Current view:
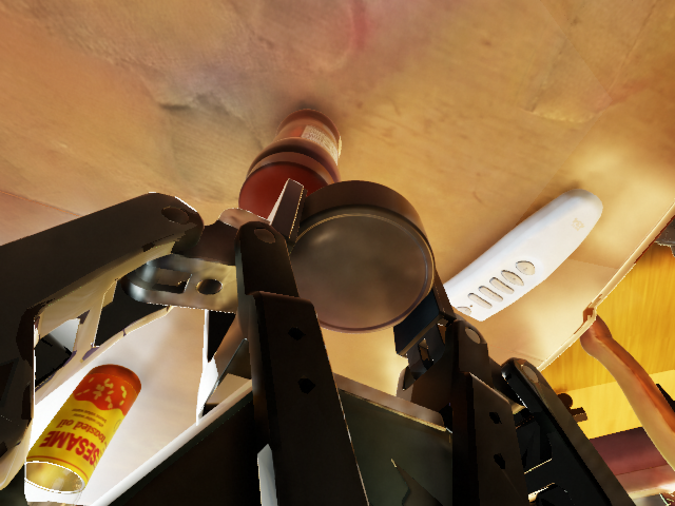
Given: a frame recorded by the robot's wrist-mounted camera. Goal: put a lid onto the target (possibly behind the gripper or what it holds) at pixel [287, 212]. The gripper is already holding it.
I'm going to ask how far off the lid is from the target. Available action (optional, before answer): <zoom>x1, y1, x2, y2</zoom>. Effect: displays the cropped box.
<zoom>160, 70, 510, 420</zoom>
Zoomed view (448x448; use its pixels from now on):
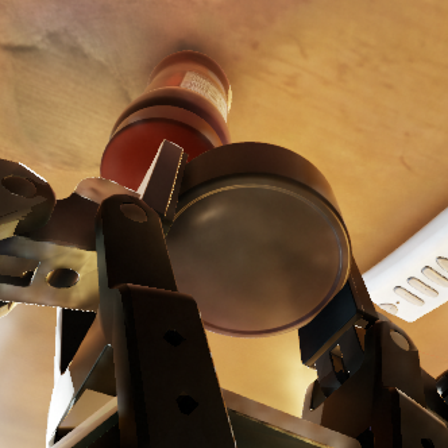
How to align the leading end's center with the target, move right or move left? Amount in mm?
Left, 26.8 mm
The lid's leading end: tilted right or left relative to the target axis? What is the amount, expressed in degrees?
Right, 1°
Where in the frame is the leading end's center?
[248, 226]
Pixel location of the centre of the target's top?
[162, 183]
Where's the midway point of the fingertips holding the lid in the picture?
[242, 214]
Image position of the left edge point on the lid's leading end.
[158, 215]
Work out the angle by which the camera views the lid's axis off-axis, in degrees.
33°
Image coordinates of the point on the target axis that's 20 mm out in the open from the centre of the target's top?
[153, 214]
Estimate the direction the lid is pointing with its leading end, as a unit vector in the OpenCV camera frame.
[0.03, -0.55, 0.83]
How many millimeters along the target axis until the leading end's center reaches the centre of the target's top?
22.5 mm
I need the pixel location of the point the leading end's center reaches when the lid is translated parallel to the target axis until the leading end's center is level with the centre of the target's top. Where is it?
[245, 189]
